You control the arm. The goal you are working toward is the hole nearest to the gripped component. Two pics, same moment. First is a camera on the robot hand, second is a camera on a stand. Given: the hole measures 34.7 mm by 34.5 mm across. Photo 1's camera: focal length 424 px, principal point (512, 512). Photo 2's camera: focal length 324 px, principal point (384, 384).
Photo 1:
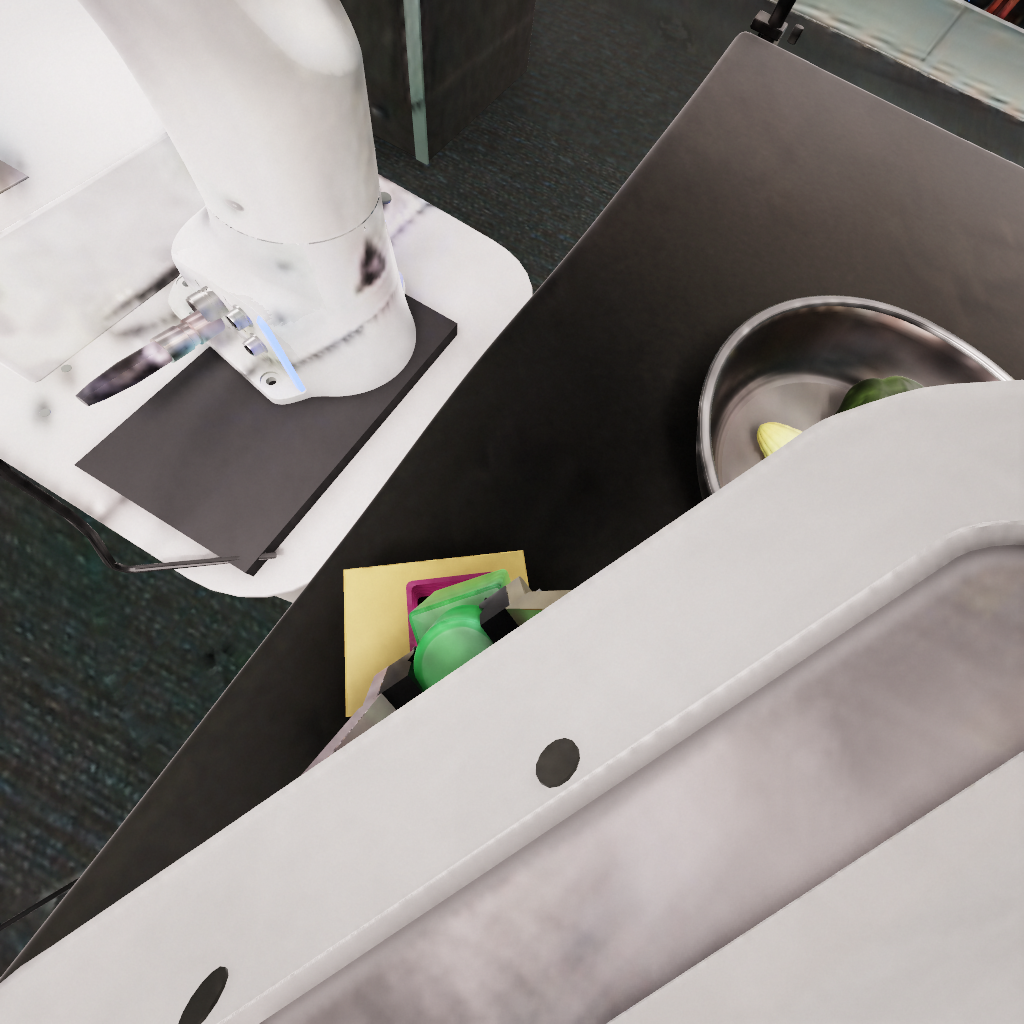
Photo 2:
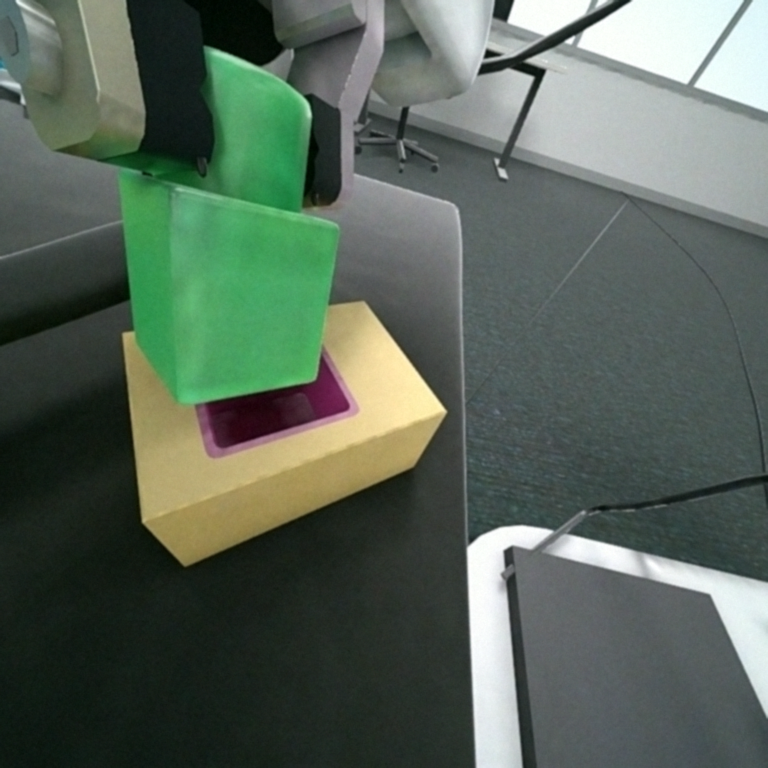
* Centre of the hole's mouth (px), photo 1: (456, 622)
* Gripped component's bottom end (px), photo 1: (481, 617)
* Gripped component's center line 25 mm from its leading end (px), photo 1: (473, 635)
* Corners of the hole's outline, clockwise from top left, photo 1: (410, 585), (493, 576), (504, 661), (416, 674)
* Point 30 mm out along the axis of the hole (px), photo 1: (457, 614)
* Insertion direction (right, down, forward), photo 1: [-0.13, 0.34, 0.93]
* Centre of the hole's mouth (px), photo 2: (270, 378)
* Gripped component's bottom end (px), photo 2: (229, 363)
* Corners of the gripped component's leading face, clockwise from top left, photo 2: (133, 343), (259, 335), (319, 382), (178, 410)
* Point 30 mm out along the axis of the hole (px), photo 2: (265, 284)
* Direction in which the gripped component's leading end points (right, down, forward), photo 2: [-0.23, 0.87, 0.43]
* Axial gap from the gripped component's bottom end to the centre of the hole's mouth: 9.0 mm
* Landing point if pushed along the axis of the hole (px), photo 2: (233, 387)
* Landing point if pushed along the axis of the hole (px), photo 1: (480, 619)
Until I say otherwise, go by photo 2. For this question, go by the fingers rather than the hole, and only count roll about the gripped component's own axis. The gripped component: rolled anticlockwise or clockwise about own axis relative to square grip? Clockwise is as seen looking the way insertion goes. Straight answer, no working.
Clockwise
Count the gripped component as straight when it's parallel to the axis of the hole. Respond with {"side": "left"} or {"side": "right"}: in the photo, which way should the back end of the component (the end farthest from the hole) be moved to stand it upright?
{"side": "left"}
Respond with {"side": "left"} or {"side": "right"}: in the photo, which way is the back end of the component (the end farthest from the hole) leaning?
{"side": "right"}
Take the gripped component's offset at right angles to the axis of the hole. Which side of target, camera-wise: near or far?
Near.
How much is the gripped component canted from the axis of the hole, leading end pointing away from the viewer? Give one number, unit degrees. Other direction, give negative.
-19.8
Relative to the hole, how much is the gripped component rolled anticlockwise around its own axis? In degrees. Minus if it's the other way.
11.3
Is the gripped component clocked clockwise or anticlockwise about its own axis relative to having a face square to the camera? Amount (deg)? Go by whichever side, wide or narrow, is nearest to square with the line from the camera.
23.3 degrees anticlockwise
